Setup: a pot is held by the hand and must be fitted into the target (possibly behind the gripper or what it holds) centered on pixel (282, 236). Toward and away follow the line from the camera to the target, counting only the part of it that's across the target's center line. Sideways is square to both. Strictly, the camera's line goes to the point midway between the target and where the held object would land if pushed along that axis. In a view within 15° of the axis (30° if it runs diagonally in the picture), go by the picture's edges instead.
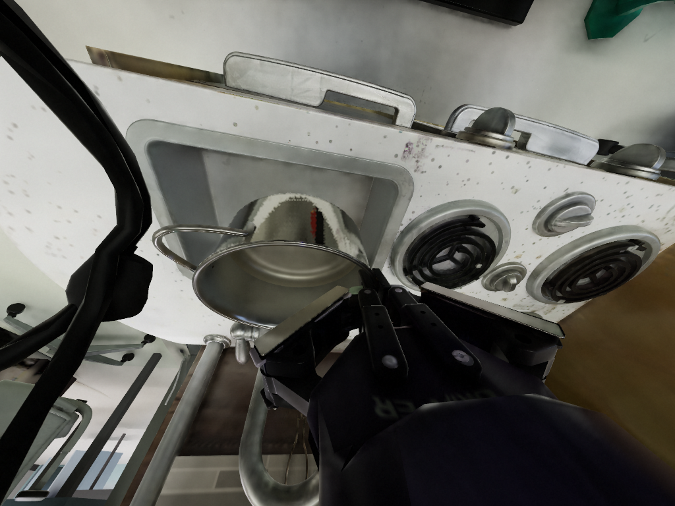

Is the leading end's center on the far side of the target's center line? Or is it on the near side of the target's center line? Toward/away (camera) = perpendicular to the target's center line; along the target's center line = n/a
Near side
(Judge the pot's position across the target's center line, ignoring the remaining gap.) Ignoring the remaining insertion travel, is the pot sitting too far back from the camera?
No.
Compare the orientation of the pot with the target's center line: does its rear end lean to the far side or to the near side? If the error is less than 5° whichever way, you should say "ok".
Far side
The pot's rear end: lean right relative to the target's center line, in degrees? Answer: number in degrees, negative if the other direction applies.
5.4
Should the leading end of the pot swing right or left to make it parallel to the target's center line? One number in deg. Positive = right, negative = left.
5.4
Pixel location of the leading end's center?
(298, 241)
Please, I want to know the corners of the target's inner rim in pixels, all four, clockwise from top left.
(139, 136), (403, 182), (362, 292), (192, 276)
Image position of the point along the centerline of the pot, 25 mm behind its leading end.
(296, 262)
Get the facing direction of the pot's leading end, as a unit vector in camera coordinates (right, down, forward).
[-0.05, -0.76, 0.64]
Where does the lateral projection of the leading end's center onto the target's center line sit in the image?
(276, 253)
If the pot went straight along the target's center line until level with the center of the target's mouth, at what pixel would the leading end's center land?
(302, 225)
